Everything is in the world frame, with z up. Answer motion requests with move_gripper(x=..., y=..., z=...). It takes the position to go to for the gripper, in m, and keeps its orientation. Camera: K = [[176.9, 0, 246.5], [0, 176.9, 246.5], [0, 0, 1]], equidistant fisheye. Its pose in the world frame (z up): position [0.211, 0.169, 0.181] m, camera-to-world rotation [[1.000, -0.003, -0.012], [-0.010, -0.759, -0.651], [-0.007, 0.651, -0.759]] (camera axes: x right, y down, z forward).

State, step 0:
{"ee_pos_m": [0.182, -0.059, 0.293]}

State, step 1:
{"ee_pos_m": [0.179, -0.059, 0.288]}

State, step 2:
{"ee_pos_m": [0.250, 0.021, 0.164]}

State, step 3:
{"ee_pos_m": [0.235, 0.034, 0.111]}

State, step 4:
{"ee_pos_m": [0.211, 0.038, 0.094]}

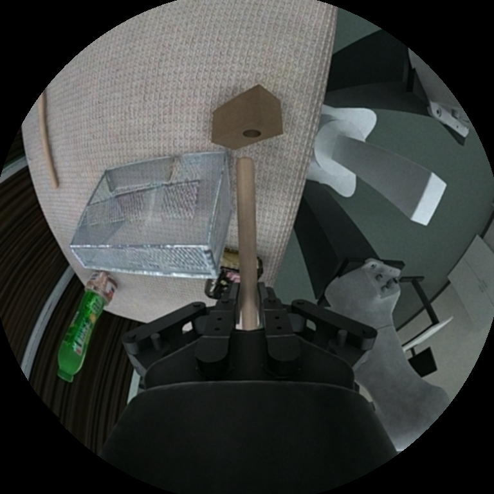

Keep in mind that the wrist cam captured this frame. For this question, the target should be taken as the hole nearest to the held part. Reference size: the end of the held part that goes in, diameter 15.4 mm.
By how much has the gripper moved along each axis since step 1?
[0.032, 0.097, -0.194]
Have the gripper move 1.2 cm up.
move_gripper(x=0.211, y=0.038, z=0.106)
